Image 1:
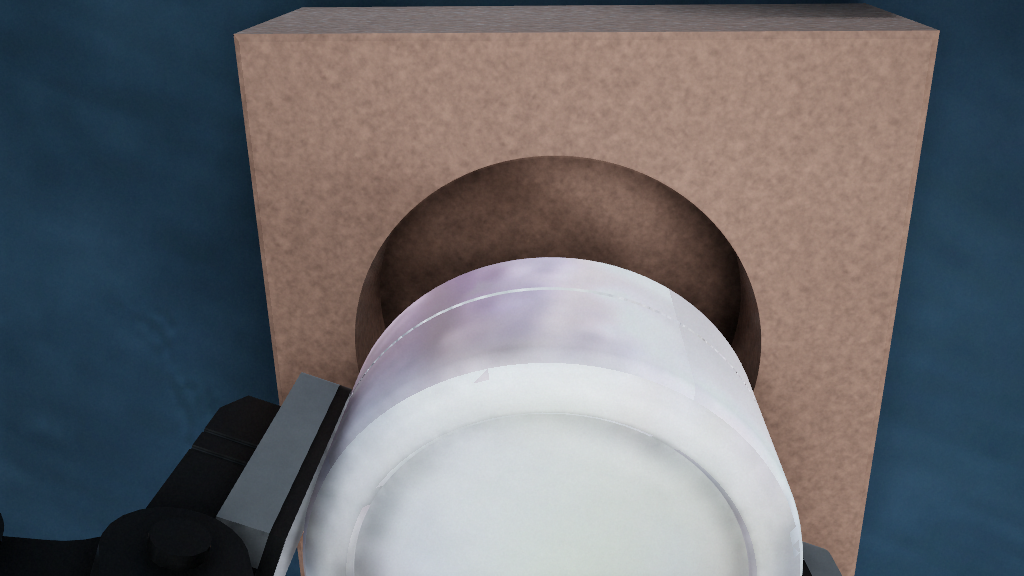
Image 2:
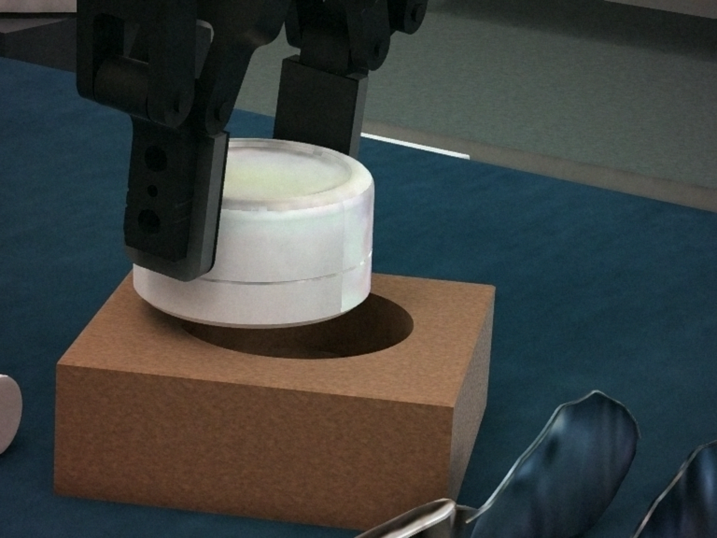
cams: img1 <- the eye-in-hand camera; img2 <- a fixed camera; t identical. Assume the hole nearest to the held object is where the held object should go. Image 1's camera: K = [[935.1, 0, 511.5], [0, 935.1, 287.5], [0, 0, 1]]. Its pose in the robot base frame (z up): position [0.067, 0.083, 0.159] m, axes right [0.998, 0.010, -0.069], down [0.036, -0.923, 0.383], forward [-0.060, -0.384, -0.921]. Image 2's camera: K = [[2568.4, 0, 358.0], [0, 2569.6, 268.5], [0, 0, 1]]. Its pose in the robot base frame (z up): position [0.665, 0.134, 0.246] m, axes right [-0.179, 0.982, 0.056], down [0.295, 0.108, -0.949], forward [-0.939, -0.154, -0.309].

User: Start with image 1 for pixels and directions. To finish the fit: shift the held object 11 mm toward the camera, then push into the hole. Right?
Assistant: Yes. It's already straight, so go ahead.
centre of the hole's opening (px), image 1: (555, 353)
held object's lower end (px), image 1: (551, 440)
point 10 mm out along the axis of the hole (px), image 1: (553, 385)
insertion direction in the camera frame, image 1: [0.07, -0.38, 0.92]
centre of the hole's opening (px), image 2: (294, 317)
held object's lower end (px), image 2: (251, 289)
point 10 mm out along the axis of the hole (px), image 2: (296, 280)
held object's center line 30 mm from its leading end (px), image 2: (254, 175)
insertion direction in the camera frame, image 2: [-0.06, 0.95, 0.31]
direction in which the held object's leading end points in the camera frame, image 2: [-0.04, 0.94, 0.33]
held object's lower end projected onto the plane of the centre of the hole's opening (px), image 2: (250, 312)
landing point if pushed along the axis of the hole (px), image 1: (552, 419)
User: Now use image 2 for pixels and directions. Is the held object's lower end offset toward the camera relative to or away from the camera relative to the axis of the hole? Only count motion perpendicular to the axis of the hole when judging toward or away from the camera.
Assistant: away
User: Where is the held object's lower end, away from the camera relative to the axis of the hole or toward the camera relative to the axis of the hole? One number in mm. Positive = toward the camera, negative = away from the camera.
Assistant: -2
